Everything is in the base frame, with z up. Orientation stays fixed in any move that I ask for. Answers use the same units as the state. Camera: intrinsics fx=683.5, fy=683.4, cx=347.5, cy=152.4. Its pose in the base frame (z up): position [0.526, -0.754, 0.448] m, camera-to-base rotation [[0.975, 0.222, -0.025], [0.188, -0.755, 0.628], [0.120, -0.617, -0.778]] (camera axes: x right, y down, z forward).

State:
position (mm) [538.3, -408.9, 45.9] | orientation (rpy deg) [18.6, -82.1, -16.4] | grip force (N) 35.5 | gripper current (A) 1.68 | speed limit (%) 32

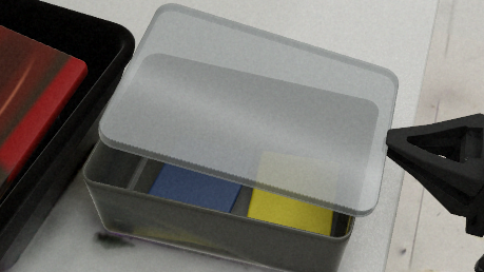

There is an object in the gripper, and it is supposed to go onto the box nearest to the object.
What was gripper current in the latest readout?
1.68 A
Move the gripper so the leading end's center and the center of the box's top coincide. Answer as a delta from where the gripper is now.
[-10.0, -20.2, -17.5]
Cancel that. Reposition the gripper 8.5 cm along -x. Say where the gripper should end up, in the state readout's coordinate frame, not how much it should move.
[453.3, -408.9, 45.9]
